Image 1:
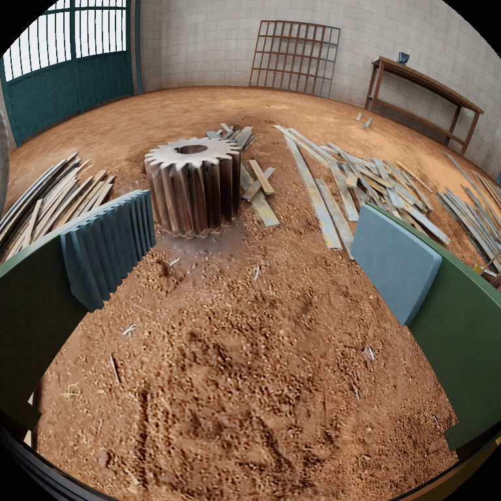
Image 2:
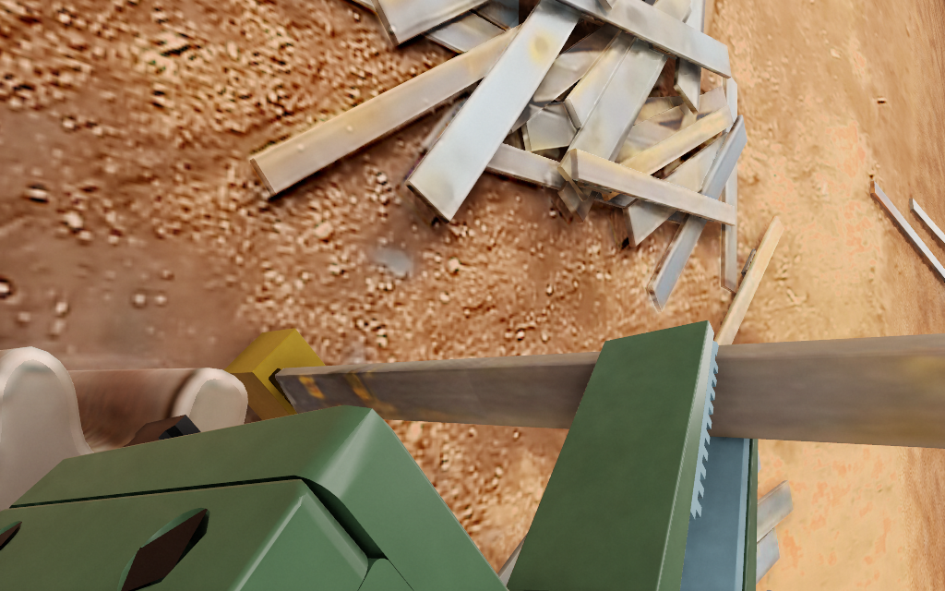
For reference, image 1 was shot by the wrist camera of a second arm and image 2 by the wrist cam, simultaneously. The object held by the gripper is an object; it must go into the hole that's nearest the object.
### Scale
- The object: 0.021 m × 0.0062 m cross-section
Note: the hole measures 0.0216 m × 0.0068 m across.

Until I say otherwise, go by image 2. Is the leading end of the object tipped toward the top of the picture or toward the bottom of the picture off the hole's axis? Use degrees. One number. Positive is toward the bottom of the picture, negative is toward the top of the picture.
0
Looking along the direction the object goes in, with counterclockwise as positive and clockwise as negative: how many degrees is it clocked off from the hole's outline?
-10°
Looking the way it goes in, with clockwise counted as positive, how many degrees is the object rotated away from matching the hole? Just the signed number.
+10
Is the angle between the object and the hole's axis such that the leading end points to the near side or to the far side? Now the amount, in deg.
1° to the far side
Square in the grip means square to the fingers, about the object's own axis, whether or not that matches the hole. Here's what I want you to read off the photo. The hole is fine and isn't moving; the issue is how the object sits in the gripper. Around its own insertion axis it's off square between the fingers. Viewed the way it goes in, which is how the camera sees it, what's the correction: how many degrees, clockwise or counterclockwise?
6 degrees counterclockwise
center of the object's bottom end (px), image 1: (480, 273)
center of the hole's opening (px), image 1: (479, 274)
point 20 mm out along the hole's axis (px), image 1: (484, 269)
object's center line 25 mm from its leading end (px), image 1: (485, 267)
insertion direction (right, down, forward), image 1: [-0.06, 0.68, 0.73]
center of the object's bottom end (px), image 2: (292, 391)
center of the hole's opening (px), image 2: (288, 390)
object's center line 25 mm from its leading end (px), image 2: (323, 391)
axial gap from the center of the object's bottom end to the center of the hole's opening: 2 mm
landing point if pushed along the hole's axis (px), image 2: (290, 391)
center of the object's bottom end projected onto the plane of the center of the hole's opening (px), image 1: (479, 274)
